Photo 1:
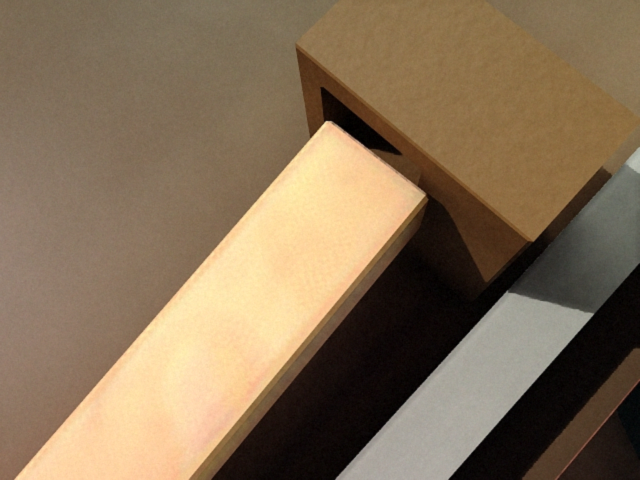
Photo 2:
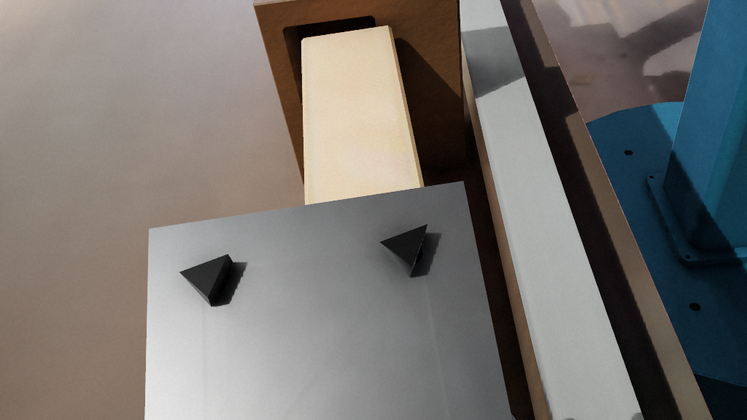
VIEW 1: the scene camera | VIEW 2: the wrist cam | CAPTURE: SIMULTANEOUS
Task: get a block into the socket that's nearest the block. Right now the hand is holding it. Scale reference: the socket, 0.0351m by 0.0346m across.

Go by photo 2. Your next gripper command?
Tilt the block's back end 4° left, pivoting on its leading end. Shift the block 6.3 mm left and 1.2 mm to the near side. Then slide it straight in.
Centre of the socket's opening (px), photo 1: (368, 152)
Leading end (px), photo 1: (377, 175)
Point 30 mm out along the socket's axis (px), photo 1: (293, 229)
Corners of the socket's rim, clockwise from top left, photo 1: (320, 84), (421, 170), (410, 210), (325, 137)
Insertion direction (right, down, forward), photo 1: [0.69, -0.71, 0.15]
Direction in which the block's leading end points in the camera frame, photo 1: [0.64, -0.76, 0.12]
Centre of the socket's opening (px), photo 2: (335, 62)
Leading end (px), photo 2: (352, 69)
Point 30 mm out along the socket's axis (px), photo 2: (334, 107)
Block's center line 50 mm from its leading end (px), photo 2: (362, 155)
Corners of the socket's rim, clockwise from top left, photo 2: (281, 27), (374, 15), (385, 94), (301, 105)
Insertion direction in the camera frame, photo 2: [-0.03, -0.70, 0.72]
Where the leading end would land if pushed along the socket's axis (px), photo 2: (352, 65)
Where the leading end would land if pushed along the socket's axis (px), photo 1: (384, 168)
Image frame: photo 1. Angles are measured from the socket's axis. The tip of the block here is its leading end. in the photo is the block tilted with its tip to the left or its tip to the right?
left
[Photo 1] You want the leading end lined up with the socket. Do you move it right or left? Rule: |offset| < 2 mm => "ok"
Left
